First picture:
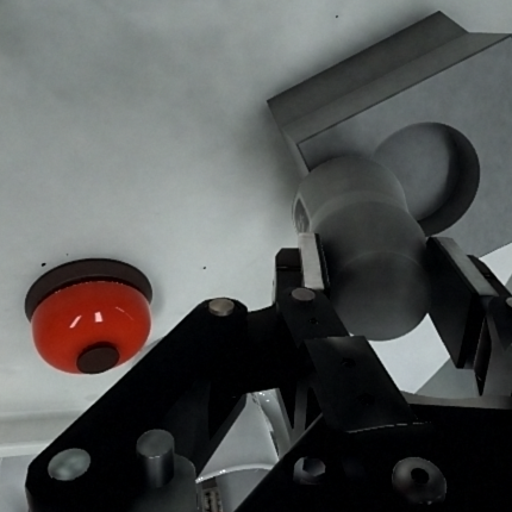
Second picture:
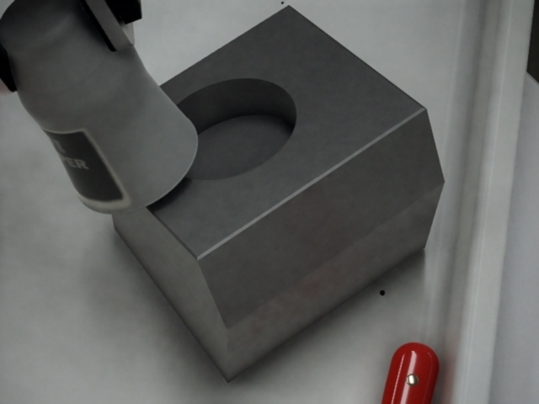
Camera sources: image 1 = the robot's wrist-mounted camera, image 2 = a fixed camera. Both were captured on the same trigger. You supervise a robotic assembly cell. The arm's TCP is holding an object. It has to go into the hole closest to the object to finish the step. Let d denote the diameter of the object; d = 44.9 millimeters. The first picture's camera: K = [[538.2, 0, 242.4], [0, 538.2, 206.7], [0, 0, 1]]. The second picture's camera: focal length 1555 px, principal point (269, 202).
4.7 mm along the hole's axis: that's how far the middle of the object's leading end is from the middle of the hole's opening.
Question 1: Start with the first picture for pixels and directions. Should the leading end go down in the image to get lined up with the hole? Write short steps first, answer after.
Leading end at (348, 210), hole at (421, 182)
Gap along the axis ≈ 4.7 mm
Pushed straight in, it lands at (345, 207)
Its miss has a component of 23.0 px down in the image
Scale that way ≈ 2.36 px/mm
Offset = 23.0 / 2.36 = 9.7 mm
Answer: No
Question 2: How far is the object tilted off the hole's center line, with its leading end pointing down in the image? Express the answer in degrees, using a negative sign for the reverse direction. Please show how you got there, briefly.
Leading end at (348, 210)
50 mm back along its center line: (369, 269)
If it were straight, that would be at (391, 263)
The difference has a component of 5.5 px down in the image
At about 2.95 px/mm, that's 5.5 / 2.95 = 1.9 mm
Its tail end leans asin(1.9 / 50) = 2° that way, so its leading end points up in the image
Answer: -2
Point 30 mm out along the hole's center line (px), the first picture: (454, 205)
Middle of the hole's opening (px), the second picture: (225, 127)
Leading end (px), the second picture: (135, 160)
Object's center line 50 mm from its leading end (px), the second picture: (66, 57)
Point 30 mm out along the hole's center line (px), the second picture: (200, 61)
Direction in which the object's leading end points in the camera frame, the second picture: [0.37, 0.62, 0.69]
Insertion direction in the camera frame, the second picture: [0.25, 0.68, 0.69]
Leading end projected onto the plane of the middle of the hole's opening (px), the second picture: (140, 170)
